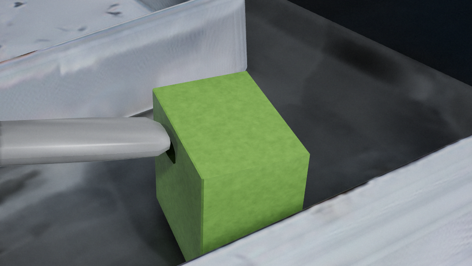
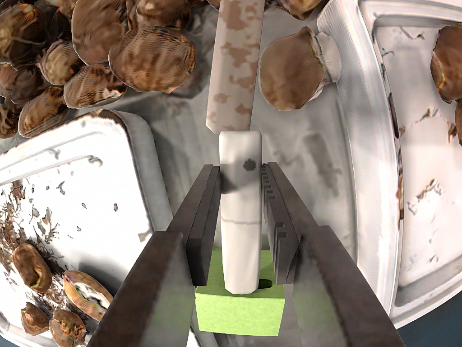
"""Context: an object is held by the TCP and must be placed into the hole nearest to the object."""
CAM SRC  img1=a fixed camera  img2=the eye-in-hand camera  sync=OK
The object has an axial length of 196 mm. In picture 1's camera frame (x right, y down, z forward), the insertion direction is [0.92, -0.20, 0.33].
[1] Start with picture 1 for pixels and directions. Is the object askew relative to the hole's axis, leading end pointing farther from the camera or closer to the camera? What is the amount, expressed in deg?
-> 7° farther

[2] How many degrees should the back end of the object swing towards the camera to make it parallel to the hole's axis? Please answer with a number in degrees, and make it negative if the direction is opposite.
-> -7

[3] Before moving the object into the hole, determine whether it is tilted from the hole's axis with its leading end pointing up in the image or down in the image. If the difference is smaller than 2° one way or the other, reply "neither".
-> Down

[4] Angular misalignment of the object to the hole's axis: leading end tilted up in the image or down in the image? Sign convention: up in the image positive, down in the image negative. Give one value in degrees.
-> -9

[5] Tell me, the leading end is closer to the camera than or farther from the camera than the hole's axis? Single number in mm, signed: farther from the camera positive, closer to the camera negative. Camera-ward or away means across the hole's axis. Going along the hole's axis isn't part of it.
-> -14

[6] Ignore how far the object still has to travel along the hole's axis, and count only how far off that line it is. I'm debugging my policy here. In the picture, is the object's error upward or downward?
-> Upward

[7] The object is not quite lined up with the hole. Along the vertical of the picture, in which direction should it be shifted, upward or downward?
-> Downward
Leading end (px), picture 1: (166, 135)
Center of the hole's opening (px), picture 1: (166, 143)
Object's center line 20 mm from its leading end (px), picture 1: (112, 138)
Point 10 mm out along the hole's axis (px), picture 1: (141, 148)
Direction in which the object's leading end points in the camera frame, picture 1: [0.90, -0.04, 0.44]
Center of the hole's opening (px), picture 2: (257, 283)
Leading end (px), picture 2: (241, 291)
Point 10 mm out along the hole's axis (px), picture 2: (258, 272)
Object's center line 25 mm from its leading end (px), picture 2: (241, 264)
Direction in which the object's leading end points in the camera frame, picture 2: [0.02, 0.91, 0.42]
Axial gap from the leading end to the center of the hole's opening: 3 mm
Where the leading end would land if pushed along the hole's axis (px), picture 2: (241, 294)
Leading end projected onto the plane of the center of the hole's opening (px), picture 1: (174, 134)

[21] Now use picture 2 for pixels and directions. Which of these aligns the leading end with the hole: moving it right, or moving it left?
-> Right

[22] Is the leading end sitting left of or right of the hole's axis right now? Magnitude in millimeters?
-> 10 mm left
